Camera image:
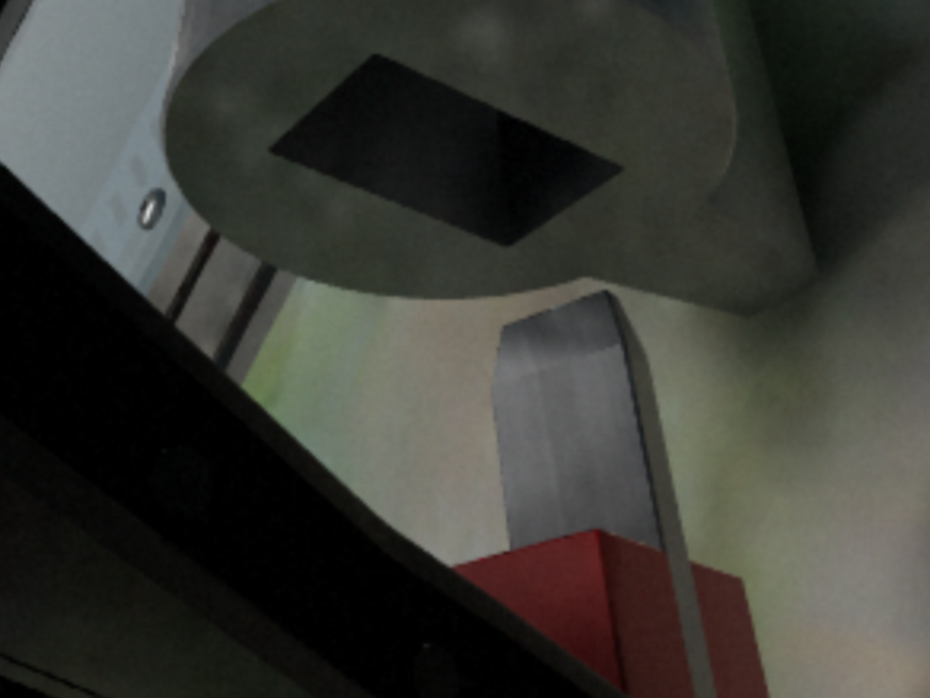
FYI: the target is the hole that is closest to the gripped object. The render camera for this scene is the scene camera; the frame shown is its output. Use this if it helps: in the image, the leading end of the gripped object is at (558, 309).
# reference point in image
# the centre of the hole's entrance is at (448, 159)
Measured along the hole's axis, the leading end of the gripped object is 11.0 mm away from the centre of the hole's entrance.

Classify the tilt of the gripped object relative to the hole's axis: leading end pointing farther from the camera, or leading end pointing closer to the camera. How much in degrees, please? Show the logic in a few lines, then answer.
Leading end at (558, 309)
20 mm back along its center line: (602, 588)
If it were straight, that would be at (582, 581)
The difference has a component of 9.3 px farther from the camera
At about 4.85 px/mm, that's 9.3 / 4.85 = 1.9 mm
Its tail end leans asin(1.9 / 20) = 5° that way, so its leading end points closer to the camera
Final answer: Closer, 5°
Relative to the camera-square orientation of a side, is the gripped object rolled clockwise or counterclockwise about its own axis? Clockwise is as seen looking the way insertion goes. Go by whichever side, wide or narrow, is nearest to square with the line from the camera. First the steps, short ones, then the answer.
Across its leading end, its midline runs from (502, 329) to (615, 289)
Square to the camera, that would run from (492, 318) to (623, 300)
So it's rolled about 27° counterclockwise
Final answer: Counterclockwise
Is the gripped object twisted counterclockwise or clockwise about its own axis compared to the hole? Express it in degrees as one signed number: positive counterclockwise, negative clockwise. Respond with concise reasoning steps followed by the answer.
Across its leading end, its midline runs from (502, 329) to (615, 289)
Matched to the hole, that would run from (515, 333) to (603, 284)
So it's rolled about 18° clockwise
Final answer: -18
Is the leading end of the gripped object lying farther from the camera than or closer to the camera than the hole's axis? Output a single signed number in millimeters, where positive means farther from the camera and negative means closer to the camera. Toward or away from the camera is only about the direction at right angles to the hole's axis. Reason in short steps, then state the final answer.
Leading end at (558, 309), hole at (448, 159)
Gap along the axis ≈ 11.0 mm
Pushed straight in, it lands at (547, 192)
Its miss has a component of 36.8 px farther from the camera
Scale that way ≈ 6.76 px/mm
Offset = 36.8 / 6.76 = 5.4 mm
Final answer: 5.4
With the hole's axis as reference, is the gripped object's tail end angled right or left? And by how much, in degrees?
Right, 4°
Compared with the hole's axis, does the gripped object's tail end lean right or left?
Right
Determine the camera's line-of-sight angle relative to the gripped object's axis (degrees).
68°
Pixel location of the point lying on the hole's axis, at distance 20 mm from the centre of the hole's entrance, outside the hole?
(453, 393)
